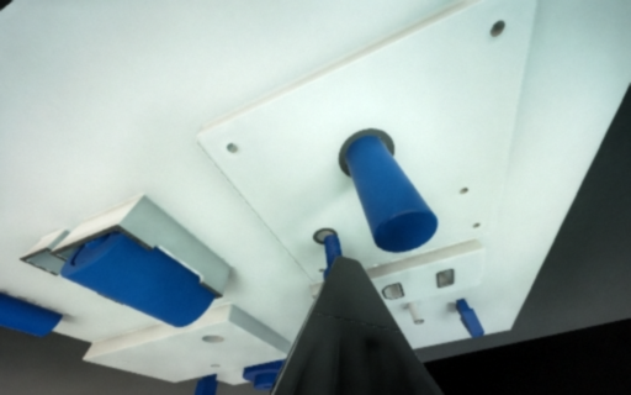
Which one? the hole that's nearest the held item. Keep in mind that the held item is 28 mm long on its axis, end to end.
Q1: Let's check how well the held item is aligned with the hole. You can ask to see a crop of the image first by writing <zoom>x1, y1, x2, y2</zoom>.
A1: <zoom>270, 190, 400, 320</zoom>
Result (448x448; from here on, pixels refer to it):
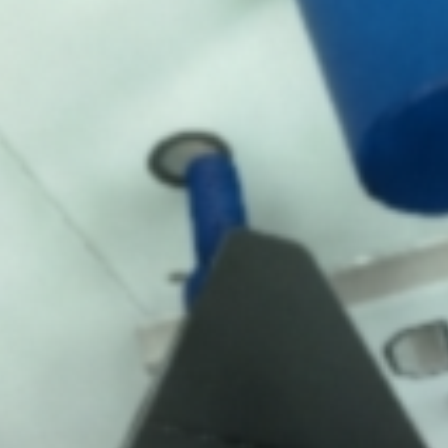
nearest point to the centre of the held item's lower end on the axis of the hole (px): (190, 164)
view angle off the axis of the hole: 50°
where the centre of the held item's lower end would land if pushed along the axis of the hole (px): (210, 167)
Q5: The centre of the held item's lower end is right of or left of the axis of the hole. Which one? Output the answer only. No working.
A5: right
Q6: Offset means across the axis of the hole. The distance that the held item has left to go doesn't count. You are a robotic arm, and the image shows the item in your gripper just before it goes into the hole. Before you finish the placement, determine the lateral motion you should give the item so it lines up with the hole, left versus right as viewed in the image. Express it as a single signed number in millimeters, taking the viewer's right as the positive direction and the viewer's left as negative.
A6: -3.0 mm
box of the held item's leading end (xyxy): [185, 152, 237, 189]
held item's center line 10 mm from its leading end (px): (219, 223)
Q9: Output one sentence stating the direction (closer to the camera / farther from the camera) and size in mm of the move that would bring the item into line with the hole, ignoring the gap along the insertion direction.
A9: Move it 2.3 mm closer to the camera.
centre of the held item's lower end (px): (211, 171)
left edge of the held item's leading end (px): (185, 175)
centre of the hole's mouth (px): (190, 160)
